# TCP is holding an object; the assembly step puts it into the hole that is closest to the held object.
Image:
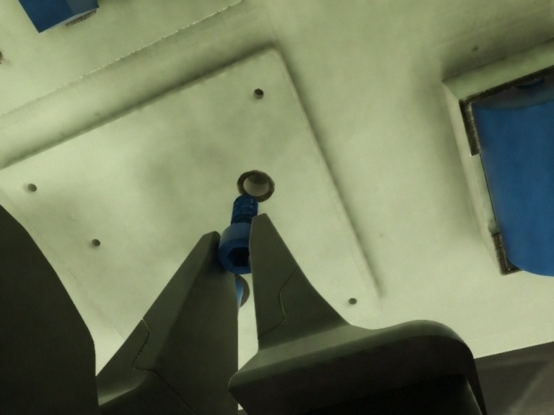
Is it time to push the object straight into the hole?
No. Swing the object's rear end 4° left, pivoting on its leading end. Move the object 2 mm right. Then push it straight in.
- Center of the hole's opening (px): (255, 186)
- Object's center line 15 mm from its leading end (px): (243, 230)
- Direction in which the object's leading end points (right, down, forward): [-0.01, -0.51, 0.86]
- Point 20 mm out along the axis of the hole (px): (248, 216)

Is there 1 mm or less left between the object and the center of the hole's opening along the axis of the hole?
No
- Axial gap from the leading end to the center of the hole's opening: 13 mm
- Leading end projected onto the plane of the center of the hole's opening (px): (250, 185)
